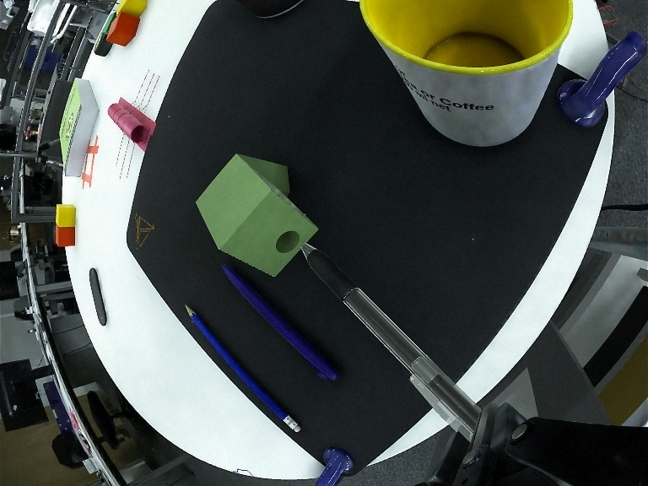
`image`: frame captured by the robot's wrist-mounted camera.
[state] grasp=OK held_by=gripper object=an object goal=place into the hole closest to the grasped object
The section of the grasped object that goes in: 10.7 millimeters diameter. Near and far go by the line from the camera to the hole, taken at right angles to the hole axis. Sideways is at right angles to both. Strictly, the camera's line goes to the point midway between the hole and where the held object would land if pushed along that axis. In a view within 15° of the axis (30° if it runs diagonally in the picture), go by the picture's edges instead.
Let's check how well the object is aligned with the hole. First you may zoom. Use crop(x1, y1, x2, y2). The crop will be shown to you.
crop(250, 190, 360, 300)
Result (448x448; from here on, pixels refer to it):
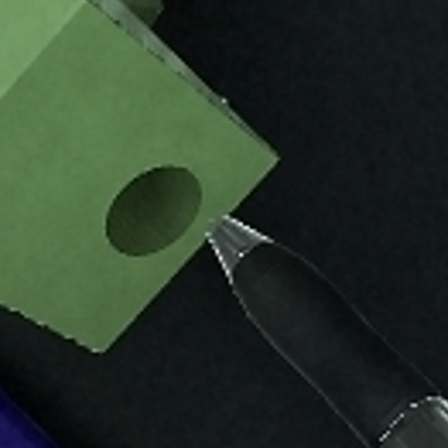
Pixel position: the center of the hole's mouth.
[154, 211]
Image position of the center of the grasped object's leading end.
[217, 224]
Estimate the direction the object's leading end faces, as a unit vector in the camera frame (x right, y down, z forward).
[-0.60, -0.59, 0.55]
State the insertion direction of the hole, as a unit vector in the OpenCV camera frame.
[-0.55, -0.56, 0.62]
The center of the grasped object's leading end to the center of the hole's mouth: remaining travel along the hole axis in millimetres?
13.7 mm
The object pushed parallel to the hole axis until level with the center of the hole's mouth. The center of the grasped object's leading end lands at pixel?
[168, 170]
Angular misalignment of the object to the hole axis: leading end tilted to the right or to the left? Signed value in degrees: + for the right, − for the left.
-1
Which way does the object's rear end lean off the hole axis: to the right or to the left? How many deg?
1 deg right
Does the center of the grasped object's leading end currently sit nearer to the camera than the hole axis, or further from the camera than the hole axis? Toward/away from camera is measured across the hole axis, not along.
nearer
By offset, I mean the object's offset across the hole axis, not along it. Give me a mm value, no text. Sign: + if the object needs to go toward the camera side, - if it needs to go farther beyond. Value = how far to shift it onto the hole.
-4.6
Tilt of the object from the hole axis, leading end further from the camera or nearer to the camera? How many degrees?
5 deg nearer
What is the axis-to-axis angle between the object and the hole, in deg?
5
